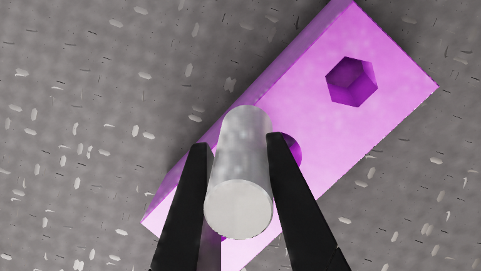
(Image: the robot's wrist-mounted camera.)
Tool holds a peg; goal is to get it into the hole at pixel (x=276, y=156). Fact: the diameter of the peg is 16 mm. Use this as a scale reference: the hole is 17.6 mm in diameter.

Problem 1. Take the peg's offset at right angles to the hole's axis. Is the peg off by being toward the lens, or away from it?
Toward the lens, 12.4 mm.
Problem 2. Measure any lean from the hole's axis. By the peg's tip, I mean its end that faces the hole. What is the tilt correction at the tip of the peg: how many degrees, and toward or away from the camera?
5° away from the camera
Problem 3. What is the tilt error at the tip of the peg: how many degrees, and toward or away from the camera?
5° toward the camera
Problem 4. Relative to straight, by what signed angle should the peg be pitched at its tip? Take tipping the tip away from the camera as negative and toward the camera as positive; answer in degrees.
-5°
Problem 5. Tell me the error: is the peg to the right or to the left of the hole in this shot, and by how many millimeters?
To the left, 10.3 millimeters
